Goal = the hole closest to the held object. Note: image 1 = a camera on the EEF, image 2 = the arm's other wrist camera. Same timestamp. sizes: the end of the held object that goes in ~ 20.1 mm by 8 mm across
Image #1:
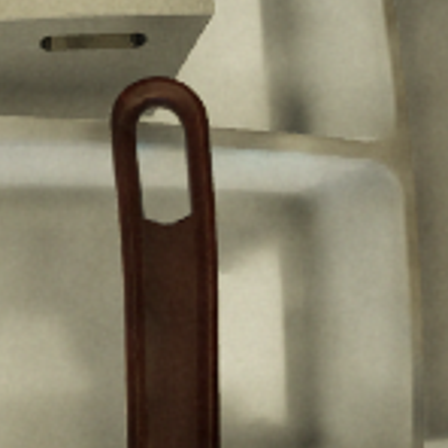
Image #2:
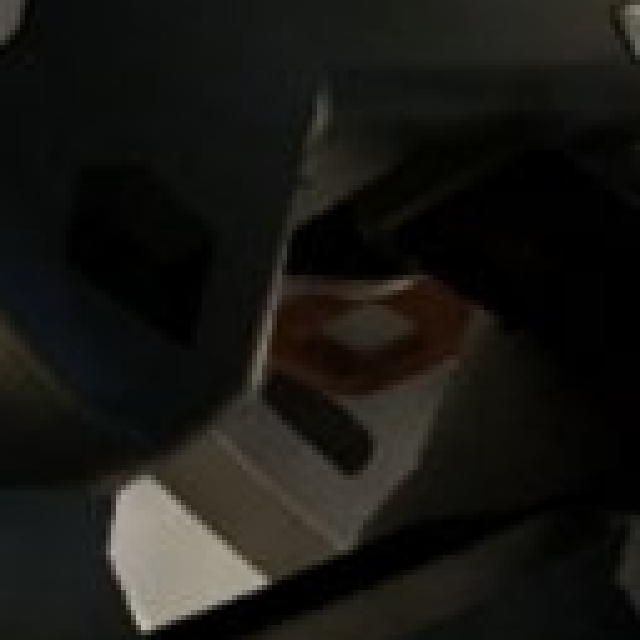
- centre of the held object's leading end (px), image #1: (155, 77)
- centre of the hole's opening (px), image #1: (93, 41)
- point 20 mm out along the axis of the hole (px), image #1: (100, 137)
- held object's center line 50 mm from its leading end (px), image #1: (170, 326)
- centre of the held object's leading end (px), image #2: (294, 357)
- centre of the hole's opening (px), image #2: (319, 419)
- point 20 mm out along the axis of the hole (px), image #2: (396, 394)
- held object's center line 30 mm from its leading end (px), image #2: (418, 307)
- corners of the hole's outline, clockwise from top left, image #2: (286, 352), (381, 443), (354, 485), (255, 393)
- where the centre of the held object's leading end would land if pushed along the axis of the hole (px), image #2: (267, 367)
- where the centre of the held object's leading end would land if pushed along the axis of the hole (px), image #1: (152, 40)
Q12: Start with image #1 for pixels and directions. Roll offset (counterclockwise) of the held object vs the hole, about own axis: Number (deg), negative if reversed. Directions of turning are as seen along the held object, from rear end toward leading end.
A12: 8
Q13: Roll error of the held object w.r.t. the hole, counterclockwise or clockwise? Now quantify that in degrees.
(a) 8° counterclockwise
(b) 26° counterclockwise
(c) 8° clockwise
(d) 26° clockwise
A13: a
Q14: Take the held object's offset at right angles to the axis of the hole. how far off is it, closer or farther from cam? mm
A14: farther, 1.7 mm
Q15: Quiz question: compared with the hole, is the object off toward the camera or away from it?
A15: Away from it
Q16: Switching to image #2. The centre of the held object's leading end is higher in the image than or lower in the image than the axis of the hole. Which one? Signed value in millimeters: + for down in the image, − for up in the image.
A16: -10.4
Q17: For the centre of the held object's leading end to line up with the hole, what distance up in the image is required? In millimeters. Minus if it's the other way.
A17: -10.4
